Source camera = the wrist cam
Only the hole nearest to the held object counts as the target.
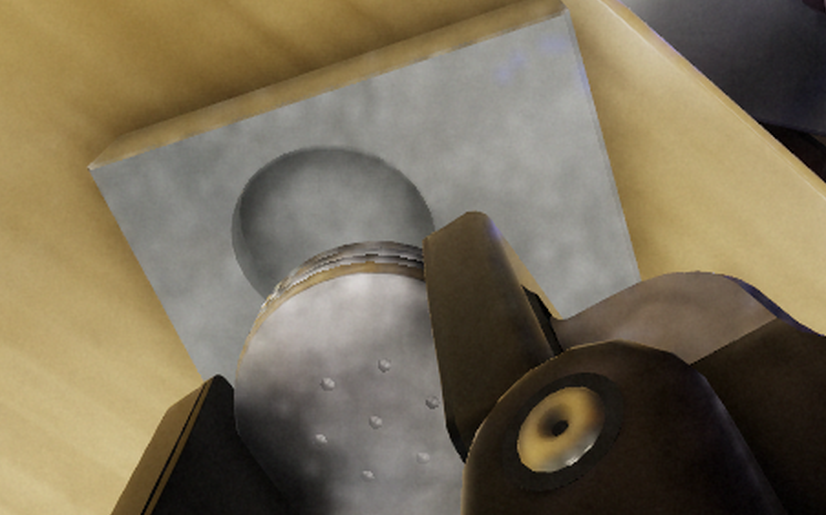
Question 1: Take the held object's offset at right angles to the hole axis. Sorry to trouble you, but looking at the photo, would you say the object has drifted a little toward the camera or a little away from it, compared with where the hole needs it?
toward
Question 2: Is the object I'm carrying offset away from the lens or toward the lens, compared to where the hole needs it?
It's offset toward the lens.
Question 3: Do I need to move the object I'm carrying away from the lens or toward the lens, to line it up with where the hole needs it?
I need to move it away from the lens.
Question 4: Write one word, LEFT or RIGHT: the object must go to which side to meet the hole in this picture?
LEFT
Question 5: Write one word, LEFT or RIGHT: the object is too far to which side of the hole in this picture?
RIGHT
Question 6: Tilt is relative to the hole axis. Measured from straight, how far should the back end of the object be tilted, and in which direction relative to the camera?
13.2°, away from the camera
